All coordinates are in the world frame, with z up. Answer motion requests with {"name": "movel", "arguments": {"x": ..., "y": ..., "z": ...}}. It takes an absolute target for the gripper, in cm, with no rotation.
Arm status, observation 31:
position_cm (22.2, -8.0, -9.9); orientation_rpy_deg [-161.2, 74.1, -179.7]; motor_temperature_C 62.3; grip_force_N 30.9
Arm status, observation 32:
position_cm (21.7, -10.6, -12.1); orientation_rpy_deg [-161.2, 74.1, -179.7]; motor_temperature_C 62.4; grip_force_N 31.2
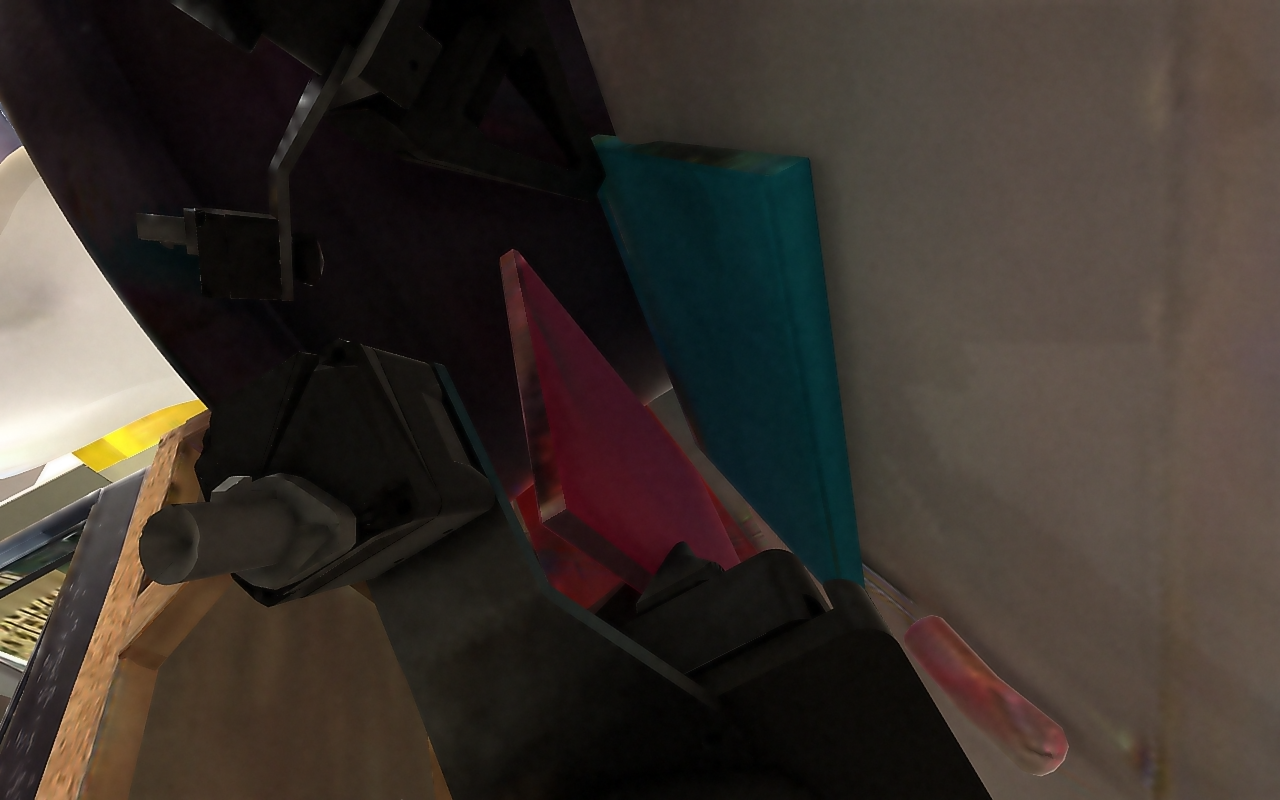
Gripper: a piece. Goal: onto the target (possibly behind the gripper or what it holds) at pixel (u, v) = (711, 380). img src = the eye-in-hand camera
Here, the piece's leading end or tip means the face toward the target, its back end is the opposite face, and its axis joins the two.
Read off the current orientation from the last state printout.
[-161.2, 74.1, -179.7]
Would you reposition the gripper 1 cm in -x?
{"name": "movel", "arguments": {"x": 20.7, "y": -10.6, "z": -12.1}}
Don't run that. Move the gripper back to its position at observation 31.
{"name": "movel", "arguments": {"x": 22.2, "y": -8.0, "z": -9.9}}
